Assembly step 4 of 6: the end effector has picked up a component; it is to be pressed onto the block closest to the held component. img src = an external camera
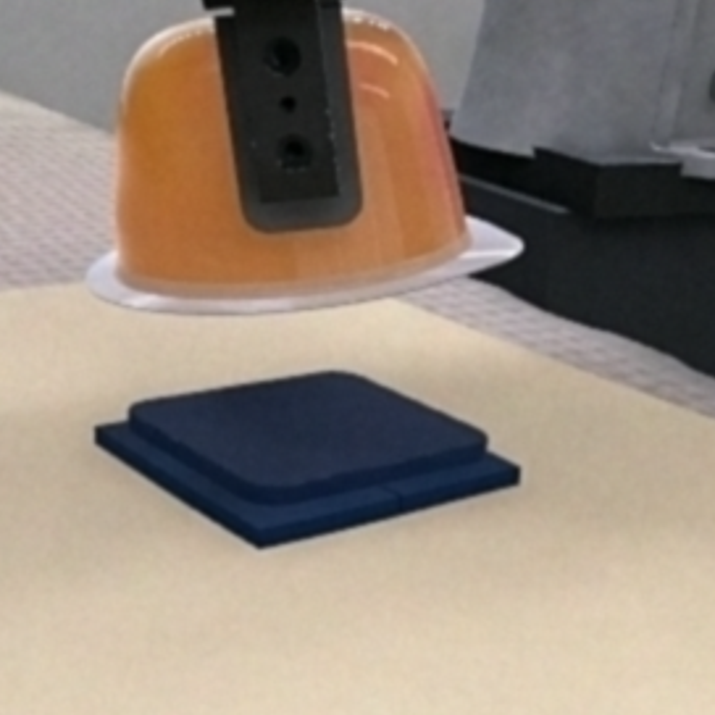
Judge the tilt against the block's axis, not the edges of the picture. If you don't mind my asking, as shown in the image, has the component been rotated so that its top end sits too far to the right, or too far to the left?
Its top end sits 8.2° too far to the left.
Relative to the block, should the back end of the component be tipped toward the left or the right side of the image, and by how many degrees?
Toward the right side, 8.2 degrees
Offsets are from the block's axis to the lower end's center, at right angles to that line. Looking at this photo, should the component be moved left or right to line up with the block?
It should be moved right.
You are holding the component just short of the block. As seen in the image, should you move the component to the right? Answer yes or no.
Yes
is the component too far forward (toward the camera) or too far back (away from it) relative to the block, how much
too far back, 11 mm
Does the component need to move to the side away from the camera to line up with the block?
No
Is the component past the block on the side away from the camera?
Yes
